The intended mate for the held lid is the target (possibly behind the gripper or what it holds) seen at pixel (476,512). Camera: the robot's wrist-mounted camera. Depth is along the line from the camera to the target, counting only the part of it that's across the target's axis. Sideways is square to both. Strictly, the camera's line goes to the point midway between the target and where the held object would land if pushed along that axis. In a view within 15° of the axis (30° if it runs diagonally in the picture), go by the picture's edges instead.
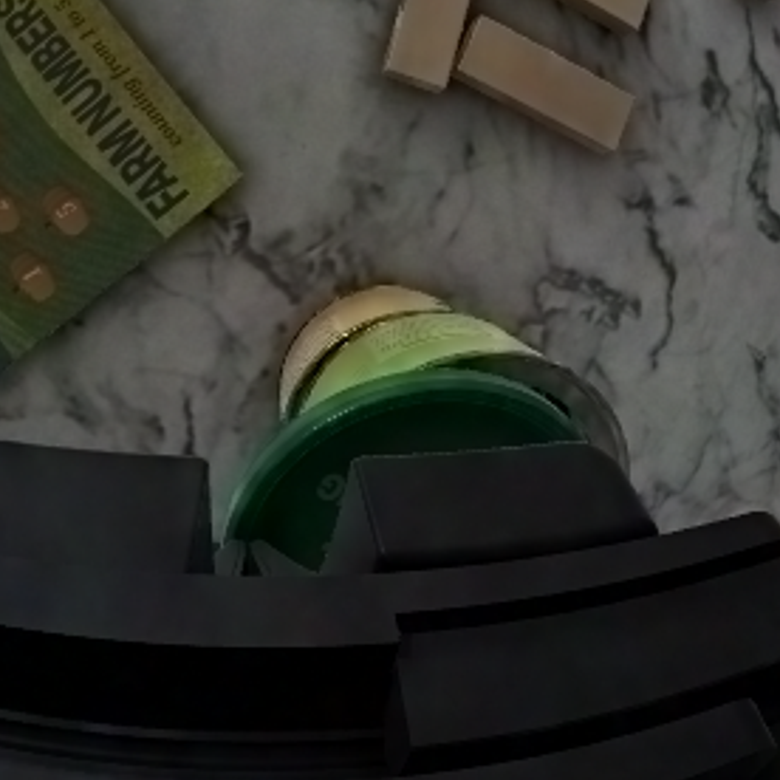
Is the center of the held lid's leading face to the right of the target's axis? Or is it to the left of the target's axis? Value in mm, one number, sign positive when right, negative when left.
-16
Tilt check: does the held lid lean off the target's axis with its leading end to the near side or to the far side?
near side
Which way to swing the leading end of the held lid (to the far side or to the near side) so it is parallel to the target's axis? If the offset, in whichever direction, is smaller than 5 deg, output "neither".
neither
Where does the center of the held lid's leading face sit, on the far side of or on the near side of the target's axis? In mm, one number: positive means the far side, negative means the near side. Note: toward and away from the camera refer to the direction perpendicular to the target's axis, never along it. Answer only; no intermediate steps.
-8
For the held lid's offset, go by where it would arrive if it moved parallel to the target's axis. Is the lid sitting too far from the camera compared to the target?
No
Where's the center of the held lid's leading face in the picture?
(418, 545)
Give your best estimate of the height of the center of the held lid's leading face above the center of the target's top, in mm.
15
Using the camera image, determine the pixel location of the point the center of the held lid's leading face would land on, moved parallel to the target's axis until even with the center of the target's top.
(407, 518)
